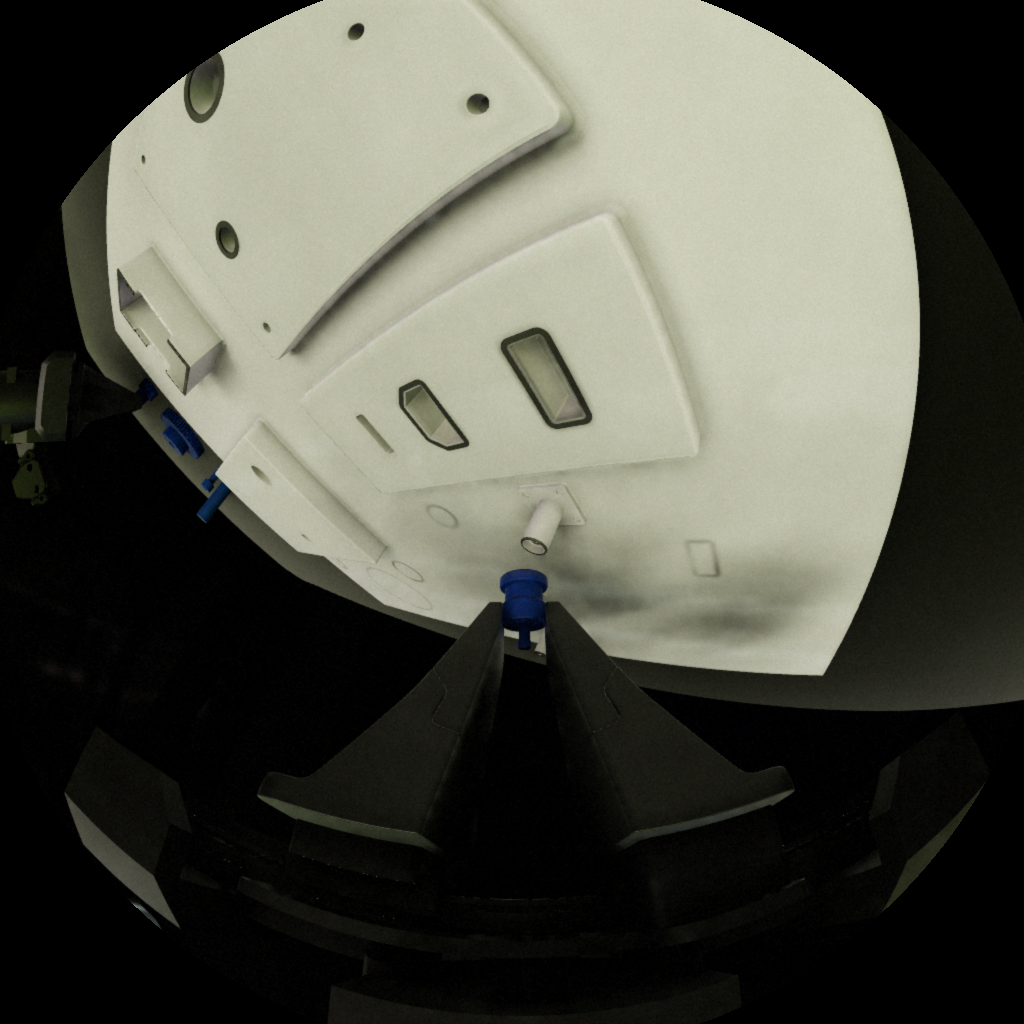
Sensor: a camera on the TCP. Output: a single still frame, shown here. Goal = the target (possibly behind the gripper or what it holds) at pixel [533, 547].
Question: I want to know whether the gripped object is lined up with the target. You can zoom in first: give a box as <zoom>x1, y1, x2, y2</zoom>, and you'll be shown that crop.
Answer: <zoom>420, 500, 600, 680</zoom>
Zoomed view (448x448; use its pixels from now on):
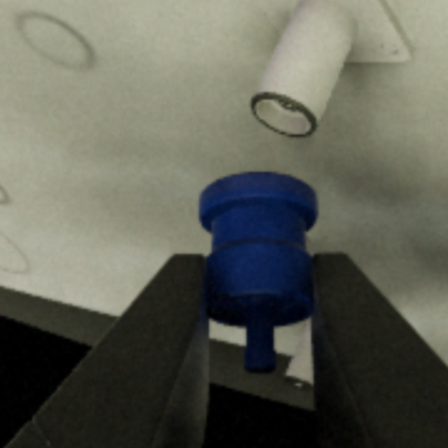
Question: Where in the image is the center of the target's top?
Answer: (282, 117)
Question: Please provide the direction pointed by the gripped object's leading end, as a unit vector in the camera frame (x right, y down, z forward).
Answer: [0.00, -0.81, 0.59]
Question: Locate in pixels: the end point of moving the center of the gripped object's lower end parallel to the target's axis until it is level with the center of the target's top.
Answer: (278, 151)
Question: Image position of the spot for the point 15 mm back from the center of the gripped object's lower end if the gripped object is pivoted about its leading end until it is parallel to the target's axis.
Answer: (208, 305)
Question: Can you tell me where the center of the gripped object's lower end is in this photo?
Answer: (258, 197)
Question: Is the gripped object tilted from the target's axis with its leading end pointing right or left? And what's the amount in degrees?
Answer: 22° left
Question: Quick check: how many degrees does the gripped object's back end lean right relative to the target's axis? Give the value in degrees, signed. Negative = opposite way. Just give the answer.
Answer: +22
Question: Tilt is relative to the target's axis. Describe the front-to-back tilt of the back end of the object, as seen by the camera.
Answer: Leaning toward the camera
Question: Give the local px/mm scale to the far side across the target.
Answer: 4.0
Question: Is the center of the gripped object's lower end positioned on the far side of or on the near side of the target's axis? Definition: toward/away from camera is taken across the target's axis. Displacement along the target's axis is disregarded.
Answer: far side
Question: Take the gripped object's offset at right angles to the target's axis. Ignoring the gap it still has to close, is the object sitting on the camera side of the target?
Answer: No
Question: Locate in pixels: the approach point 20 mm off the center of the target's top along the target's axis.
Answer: (214, 266)
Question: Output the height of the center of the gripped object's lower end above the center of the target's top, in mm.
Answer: 7
